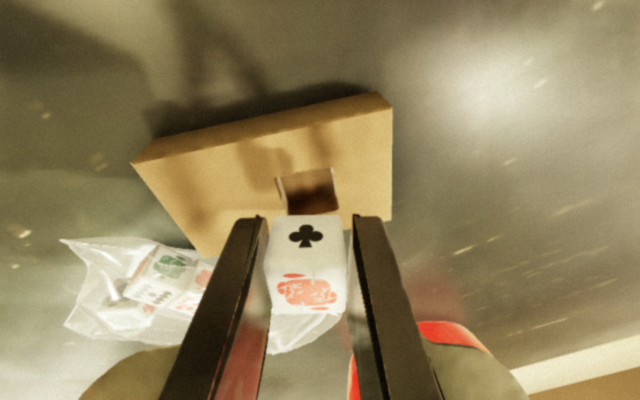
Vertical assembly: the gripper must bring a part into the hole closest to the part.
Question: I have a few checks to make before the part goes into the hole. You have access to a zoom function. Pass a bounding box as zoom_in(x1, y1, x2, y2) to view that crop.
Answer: zoom_in(170, 70, 400, 300)
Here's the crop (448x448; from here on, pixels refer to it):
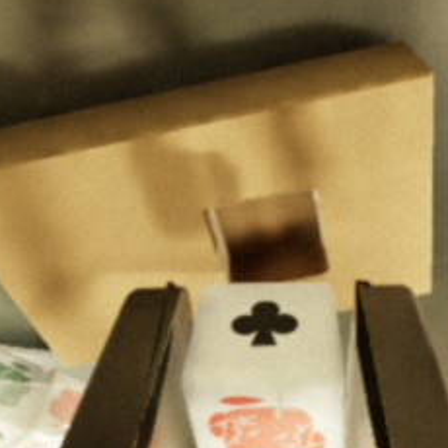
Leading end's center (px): (271, 328)
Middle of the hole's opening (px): (269, 242)
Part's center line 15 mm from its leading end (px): (265, 427)
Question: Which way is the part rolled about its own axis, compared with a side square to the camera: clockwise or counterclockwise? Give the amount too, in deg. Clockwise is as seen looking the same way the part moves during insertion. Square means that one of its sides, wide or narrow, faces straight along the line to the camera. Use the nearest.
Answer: Counterclockwise, 6°
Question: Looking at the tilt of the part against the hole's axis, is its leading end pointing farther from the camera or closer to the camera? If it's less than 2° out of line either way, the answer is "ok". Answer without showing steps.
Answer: Farther
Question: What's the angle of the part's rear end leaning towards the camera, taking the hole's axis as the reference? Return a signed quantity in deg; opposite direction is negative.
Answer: 5
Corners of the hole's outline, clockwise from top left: (200, 208), (315, 184), (330, 272), (230, 293)
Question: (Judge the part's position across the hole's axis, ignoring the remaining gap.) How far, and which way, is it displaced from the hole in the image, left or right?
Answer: 1 mm left
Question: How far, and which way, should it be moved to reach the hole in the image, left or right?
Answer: 1 mm right
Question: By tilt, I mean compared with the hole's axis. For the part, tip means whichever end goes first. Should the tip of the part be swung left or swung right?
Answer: It should be swung left.
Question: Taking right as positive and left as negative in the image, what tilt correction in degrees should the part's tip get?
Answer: -6°
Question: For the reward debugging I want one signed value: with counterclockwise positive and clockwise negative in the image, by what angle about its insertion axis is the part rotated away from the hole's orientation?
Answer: -8°
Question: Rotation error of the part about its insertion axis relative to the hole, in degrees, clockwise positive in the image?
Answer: +8
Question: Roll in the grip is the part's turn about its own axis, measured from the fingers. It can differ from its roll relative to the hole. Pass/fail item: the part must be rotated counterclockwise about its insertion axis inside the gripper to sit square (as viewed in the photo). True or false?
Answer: False
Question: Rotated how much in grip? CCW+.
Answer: +2°
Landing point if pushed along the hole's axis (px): (262, 245)
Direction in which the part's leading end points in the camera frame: [0.00, -0.56, 0.83]
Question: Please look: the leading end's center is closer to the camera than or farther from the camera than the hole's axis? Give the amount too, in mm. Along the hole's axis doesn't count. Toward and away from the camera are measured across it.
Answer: 0 mm
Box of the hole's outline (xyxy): [200, 184, 330, 293]
